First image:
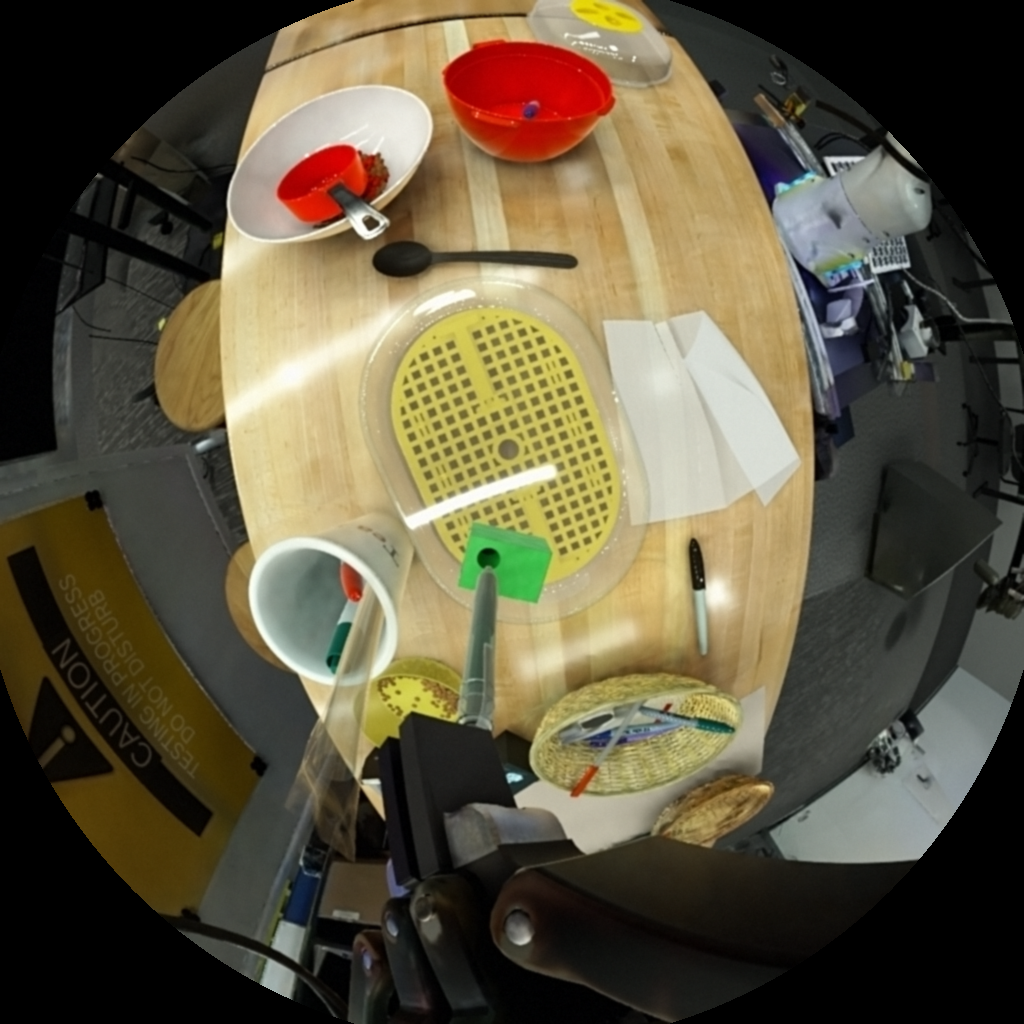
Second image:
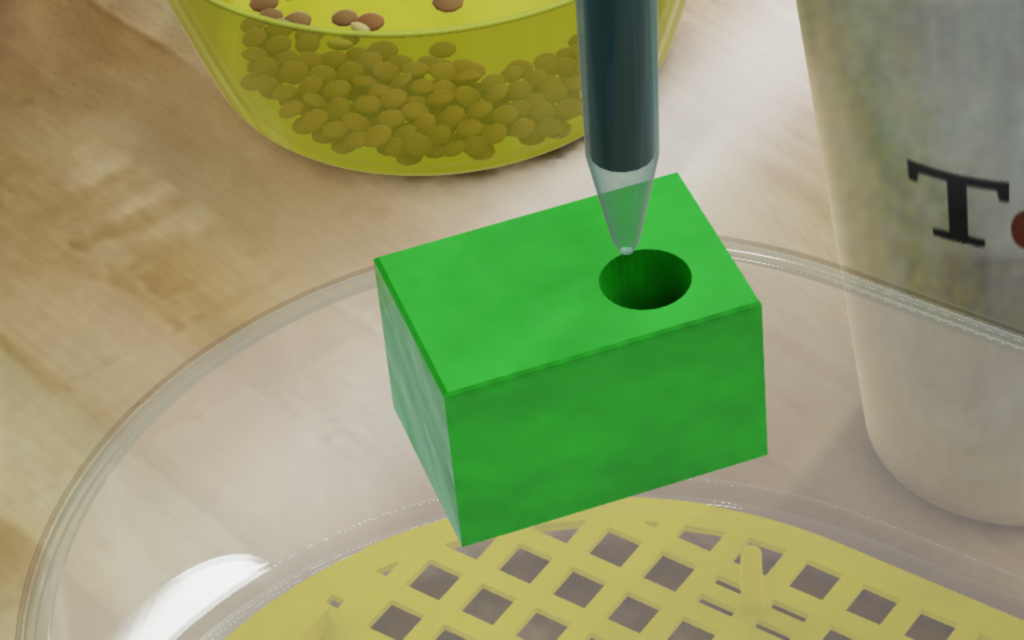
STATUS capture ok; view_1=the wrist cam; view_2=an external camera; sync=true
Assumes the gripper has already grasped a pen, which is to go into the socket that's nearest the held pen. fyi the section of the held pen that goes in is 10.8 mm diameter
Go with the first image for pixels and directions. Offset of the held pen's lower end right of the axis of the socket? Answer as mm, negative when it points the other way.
0.1
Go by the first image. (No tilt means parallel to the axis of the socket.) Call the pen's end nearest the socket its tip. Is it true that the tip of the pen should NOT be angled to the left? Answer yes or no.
no
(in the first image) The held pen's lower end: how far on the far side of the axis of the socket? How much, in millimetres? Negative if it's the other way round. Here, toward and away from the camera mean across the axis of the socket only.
4.5
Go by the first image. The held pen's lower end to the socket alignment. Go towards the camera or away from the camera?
Towards
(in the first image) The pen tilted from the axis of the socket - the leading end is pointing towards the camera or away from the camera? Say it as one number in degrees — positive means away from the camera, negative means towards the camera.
0
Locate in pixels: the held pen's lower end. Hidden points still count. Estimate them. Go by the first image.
(488, 567)
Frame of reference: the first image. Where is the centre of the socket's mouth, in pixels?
(488, 558)
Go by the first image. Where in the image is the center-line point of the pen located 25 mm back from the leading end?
(487, 586)
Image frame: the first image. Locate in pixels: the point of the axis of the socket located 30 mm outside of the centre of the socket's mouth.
(488, 579)
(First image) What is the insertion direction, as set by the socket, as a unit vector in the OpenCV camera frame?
[-0.06, -0.22, 0.97]
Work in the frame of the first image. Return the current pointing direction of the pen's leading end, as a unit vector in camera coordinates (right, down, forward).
[-0.03, -0.22, 0.97]
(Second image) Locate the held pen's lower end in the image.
(626, 250)
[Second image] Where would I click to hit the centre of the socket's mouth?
(645, 279)
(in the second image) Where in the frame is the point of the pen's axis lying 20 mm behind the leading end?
(622, 141)
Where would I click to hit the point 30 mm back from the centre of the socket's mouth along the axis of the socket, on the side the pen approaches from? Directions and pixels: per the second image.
(634, 116)
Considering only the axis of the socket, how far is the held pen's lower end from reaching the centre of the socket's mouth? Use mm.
2.4 mm
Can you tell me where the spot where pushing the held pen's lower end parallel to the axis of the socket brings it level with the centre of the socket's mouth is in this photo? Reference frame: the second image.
(627, 263)
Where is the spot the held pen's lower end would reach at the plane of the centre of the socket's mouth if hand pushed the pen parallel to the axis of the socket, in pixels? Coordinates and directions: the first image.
(488, 566)
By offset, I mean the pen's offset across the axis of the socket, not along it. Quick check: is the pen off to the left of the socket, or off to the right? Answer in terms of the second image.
It's off to the left.
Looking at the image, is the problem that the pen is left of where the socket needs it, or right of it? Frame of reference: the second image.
It's left of it.
